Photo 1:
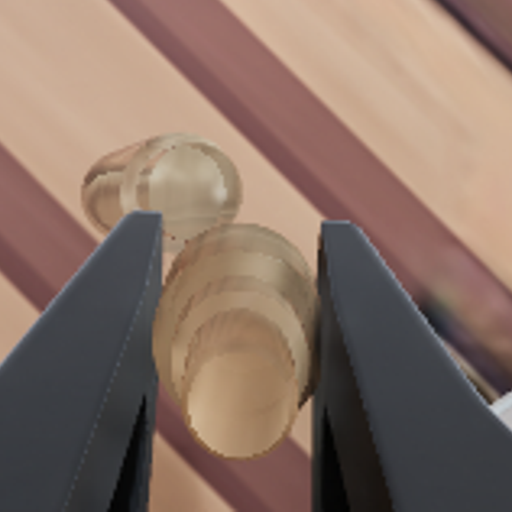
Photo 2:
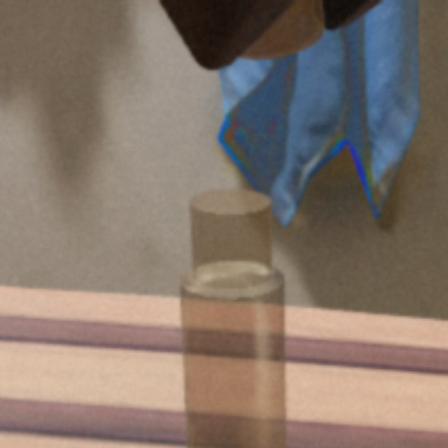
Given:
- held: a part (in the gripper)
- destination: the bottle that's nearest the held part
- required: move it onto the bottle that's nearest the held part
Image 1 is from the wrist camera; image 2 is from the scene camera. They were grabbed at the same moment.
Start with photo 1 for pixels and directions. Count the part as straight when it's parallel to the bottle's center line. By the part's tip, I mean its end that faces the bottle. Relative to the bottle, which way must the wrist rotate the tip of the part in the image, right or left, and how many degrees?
Left, 11 degrees

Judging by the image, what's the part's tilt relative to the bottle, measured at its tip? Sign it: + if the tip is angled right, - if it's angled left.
11°

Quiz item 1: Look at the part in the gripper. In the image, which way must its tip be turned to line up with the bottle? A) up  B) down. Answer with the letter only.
B

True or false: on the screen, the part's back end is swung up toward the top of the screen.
False

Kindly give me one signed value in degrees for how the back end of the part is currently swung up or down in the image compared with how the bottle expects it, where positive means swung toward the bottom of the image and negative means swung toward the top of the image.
+9°

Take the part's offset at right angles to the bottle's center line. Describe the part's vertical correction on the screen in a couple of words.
Move it up

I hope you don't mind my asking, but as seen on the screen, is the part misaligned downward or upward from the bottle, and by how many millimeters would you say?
Downward, 9.7 mm
